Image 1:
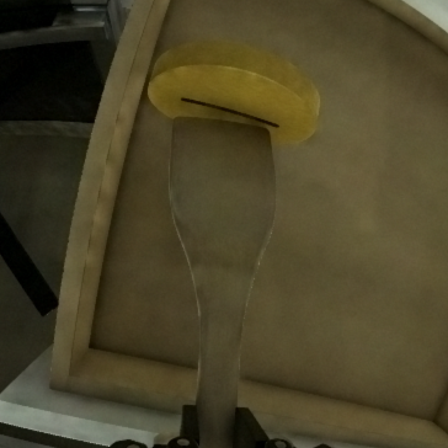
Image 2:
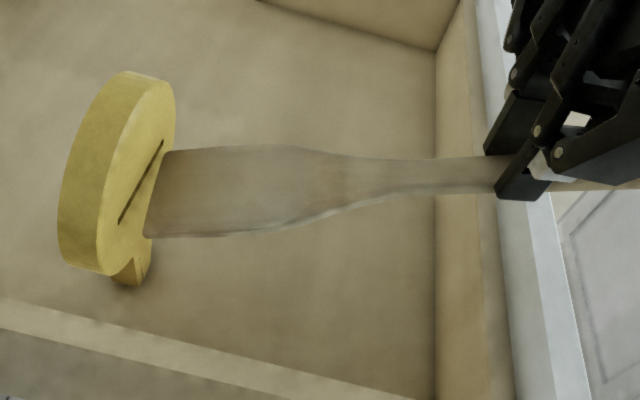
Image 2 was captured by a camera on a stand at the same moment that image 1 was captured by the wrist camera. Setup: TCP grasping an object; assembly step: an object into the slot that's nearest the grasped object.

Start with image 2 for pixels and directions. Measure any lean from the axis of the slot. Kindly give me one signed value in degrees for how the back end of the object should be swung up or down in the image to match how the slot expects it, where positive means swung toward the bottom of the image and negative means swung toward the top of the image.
+18°
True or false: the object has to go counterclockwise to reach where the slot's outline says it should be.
False.
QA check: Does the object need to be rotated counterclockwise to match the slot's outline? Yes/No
No
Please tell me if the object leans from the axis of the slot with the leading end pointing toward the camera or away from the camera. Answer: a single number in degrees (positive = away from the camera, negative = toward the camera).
8
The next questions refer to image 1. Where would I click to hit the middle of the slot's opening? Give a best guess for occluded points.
(231, 111)
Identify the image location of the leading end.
(222, 120)
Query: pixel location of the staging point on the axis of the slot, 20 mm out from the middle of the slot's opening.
(225, 138)
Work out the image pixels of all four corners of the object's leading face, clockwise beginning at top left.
(177, 114), (265, 126), (264, 128), (177, 117)
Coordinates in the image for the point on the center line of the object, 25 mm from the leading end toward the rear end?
(223, 150)
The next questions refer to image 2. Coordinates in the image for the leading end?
(152, 192)
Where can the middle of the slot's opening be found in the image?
(142, 178)
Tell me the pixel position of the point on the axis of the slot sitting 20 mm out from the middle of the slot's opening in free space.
(180, 189)
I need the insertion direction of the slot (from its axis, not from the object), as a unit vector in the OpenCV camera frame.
[-0.96, -0.27, -0.06]
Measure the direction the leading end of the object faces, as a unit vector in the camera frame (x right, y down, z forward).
[-1.00, 0.05, 0.06]
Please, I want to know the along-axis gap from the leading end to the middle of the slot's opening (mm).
6.6
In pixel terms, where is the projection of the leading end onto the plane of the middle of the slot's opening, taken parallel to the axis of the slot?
(139, 189)
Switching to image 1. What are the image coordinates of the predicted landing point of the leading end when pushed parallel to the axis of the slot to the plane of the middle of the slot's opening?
(224, 112)
